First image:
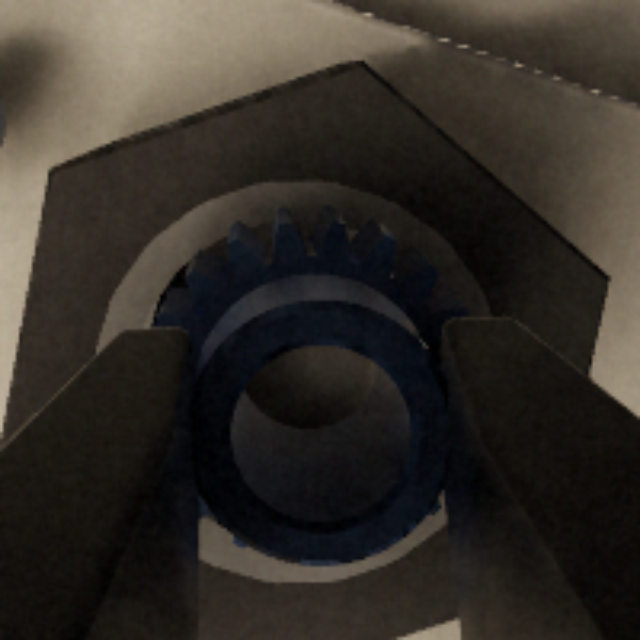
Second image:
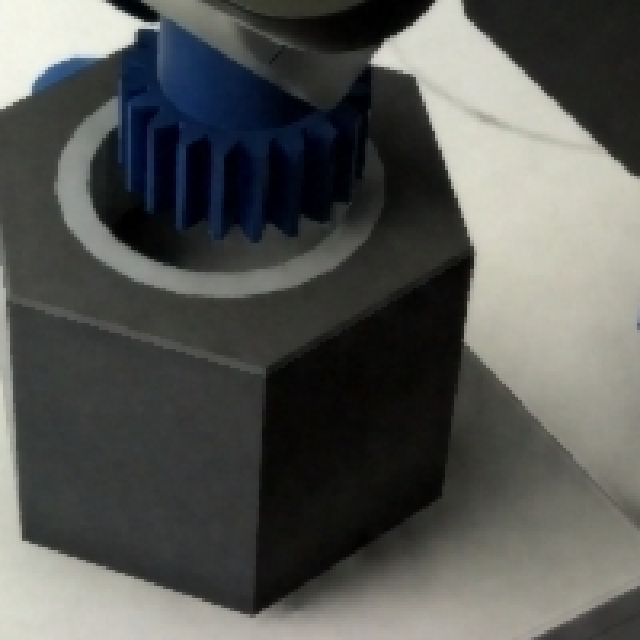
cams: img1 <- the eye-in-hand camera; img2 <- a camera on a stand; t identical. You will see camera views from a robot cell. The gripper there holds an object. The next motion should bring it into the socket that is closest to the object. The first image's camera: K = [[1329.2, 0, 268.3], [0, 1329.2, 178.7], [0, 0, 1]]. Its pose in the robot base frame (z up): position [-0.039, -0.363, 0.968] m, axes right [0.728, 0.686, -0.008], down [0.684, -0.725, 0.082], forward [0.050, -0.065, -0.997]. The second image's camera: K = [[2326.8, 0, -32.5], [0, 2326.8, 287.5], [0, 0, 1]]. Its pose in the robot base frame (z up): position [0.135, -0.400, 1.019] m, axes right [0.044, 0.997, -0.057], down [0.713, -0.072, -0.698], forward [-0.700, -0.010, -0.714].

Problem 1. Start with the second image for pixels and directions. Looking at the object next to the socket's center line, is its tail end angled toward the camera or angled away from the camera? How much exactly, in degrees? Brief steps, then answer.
If it were straight, the object would be seen about 47° from end-on
It's seen about 47° from end-on
Its tail end leans 47 - 47 = 0°
Final answer: 0 degrees
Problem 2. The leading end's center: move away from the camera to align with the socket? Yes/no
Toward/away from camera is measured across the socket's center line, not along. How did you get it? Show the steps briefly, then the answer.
The second image: leading end at [241, 156], socket at [219, 179]
The first image: leading end at [308, 359], socket at [298, 384]
Let g be the gap along the axis, d the offset away from the second image's camera, and s the offset to the right in the second image
s ≈ 1.9 mm
In the second image it looks 2.1 mm out along the axis: 0.73 g + 0.68 d = 2.1
In the first image it looks -1.8 mm out along the axis: 0.23 g - 0.8 d - 0.56 s = -1.8
Solving: g = 1.6 mm, d = 1.4 mm
Final answer: No
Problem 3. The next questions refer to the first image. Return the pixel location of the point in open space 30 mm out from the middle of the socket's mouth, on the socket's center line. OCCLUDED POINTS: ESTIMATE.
[307, 522]
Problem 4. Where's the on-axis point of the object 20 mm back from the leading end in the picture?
[321, 433]
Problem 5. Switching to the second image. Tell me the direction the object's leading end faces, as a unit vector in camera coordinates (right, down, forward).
[0.04, 0.69, 0.72]
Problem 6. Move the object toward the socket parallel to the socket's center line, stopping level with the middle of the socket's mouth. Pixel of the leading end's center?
[240, 170]
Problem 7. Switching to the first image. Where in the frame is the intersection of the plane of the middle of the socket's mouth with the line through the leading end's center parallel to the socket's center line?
[307, 354]
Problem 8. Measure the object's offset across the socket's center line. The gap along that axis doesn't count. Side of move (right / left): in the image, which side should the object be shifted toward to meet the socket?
Left
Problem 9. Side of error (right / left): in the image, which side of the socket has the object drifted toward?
Right
